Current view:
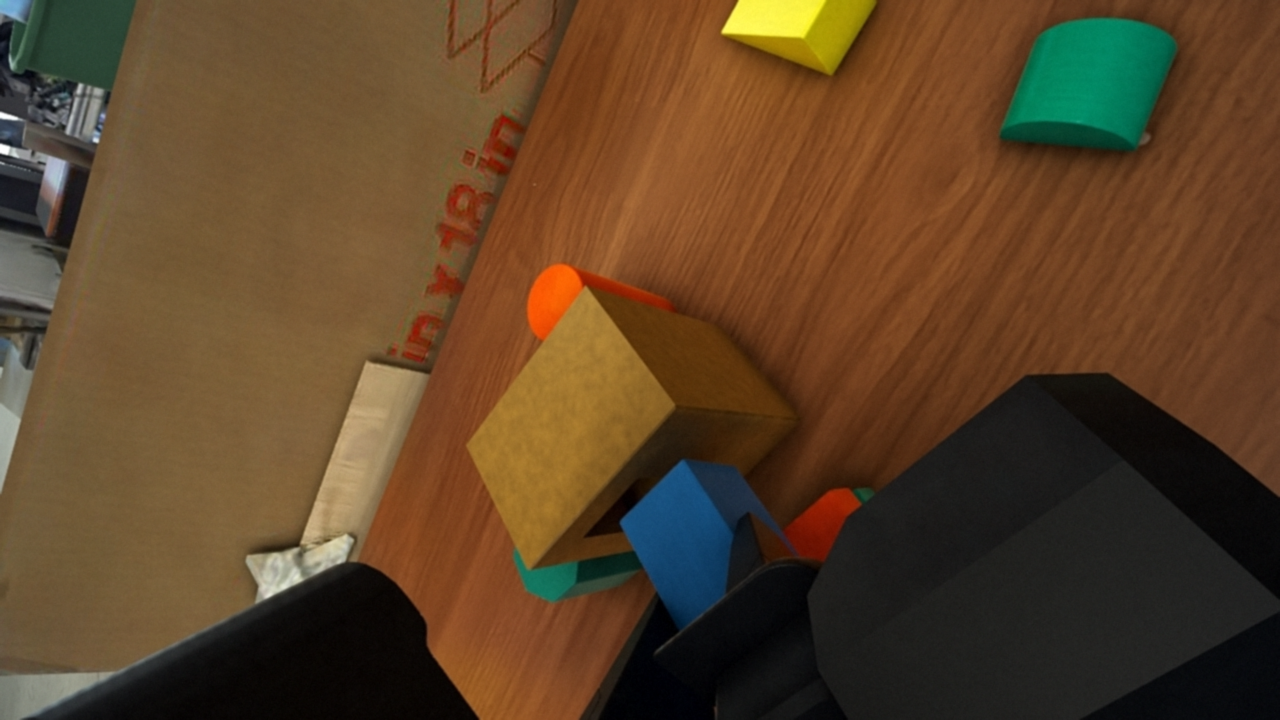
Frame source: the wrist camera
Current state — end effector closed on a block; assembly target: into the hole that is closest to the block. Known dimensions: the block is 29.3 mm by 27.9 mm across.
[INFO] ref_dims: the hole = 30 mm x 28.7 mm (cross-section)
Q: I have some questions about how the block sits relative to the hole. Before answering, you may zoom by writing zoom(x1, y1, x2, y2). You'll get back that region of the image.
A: zoom(500, 340, 750, 590)
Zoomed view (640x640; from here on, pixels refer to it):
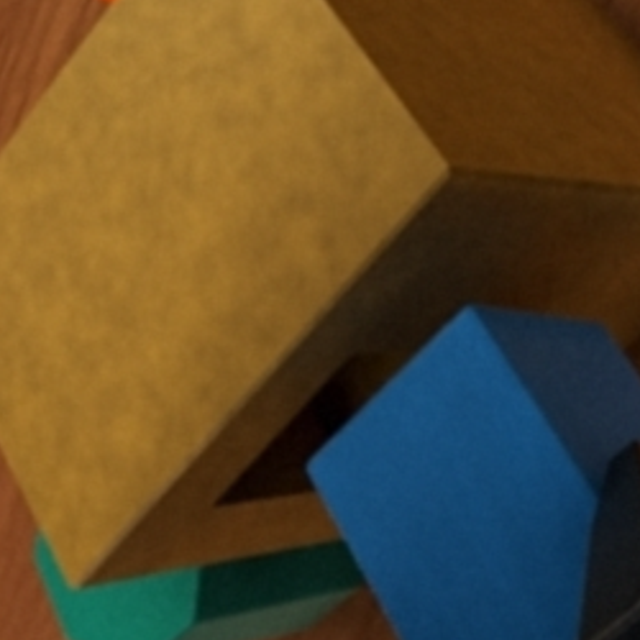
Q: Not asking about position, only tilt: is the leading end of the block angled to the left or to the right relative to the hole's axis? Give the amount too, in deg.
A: 2° right
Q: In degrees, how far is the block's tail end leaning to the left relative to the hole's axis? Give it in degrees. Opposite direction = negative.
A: 2
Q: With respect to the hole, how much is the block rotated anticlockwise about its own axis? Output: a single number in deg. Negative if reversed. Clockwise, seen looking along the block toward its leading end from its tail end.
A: -3
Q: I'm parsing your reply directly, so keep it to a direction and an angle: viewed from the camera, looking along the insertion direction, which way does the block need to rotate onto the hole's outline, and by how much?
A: counterclockwise 3°
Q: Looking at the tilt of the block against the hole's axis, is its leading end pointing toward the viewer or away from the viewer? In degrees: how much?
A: 3° away
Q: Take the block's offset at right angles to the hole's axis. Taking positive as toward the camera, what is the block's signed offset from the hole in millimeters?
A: +14.6 mm
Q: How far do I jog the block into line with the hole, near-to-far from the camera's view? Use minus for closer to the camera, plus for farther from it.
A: +14.6 mm
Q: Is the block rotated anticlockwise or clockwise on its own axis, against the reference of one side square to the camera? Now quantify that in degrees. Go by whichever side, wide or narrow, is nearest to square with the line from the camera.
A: 27° anticlockwise
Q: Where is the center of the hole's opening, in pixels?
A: [356, 425]
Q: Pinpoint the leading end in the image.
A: [456, 389]
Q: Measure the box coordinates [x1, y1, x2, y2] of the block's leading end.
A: [300, 300, 601, 464]
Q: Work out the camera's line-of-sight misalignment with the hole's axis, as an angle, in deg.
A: 70
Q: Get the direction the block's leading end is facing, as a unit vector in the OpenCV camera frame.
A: [-0.47, -0.68, 0.55]
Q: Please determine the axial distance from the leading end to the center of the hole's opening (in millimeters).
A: 8.6
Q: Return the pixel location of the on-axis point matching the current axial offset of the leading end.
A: [393, 481]
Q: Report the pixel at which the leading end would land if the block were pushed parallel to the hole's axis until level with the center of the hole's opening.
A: [417, 331]
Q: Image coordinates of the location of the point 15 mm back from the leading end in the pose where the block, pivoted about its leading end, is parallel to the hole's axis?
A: [530, 497]
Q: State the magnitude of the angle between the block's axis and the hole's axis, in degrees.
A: 3
